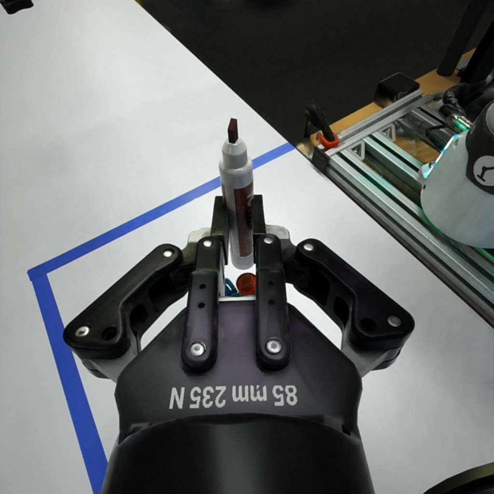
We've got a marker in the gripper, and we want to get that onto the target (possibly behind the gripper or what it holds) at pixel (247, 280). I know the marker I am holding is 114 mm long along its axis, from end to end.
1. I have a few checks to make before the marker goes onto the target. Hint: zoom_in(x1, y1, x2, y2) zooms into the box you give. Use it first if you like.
zoom_in(190, 220, 290, 320)
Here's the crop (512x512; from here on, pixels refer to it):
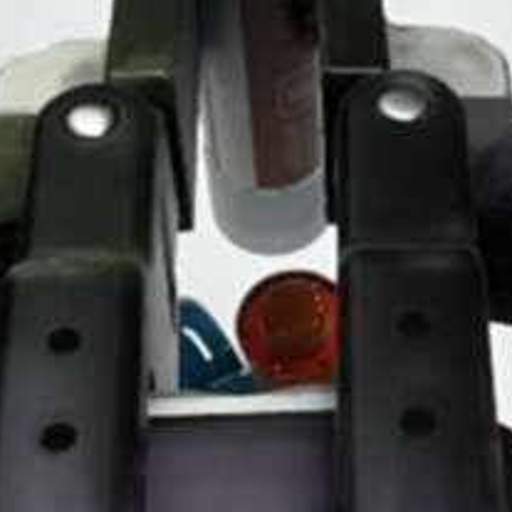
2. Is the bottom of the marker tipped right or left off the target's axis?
left
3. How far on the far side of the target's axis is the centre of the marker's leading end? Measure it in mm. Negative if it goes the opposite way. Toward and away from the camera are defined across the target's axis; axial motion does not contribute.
8
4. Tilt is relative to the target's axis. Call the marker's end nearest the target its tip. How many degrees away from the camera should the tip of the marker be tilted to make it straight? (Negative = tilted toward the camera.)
3.7°
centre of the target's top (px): x=293, y=308
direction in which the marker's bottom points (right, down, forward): [0.04, 0.57, 0.82]
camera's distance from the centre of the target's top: 24.5 cm
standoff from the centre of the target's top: 19 mm
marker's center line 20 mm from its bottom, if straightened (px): x=264, y=131
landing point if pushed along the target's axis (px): x=281, y=261
